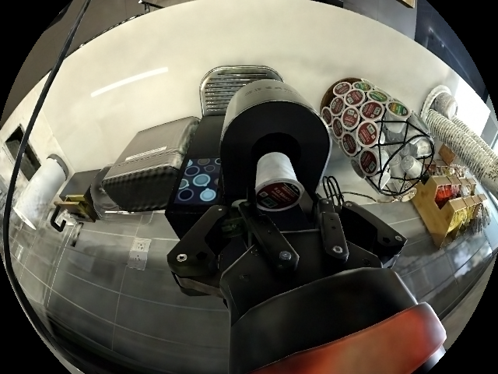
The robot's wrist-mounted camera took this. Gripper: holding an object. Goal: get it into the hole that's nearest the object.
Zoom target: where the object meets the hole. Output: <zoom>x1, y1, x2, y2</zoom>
<zoom>220, 120, 320, 220</zoom>
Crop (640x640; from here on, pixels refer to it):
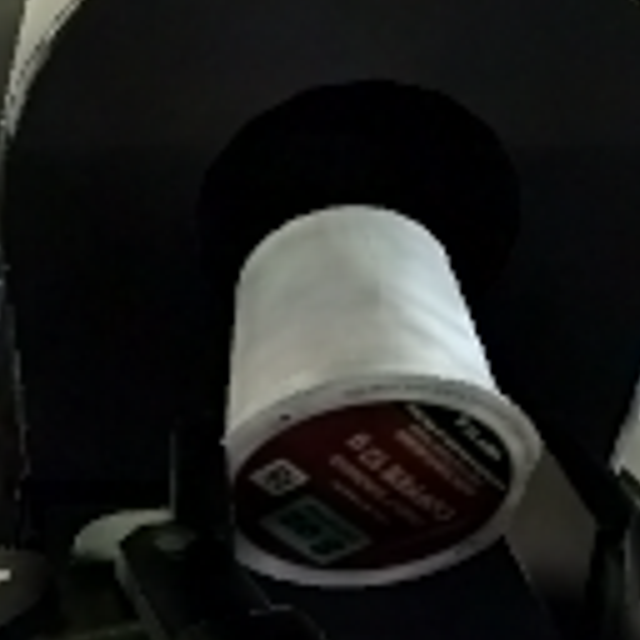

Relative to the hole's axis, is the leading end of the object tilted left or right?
right

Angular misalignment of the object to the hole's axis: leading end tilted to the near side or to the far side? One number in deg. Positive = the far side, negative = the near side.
-4

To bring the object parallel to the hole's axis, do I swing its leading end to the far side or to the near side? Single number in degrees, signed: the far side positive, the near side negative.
4

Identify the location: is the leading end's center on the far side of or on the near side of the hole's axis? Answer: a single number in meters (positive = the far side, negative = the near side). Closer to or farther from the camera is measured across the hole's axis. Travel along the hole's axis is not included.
0.009

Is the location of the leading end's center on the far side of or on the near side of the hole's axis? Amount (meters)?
0.009 m to the far side
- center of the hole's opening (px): [359, 225]
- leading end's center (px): [342, 281]
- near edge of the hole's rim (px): [327, 82]
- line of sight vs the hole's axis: 37°
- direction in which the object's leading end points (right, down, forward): [0.00, -0.77, 0.64]
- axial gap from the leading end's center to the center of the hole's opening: 0.003 m
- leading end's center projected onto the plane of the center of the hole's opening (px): [340, 272]
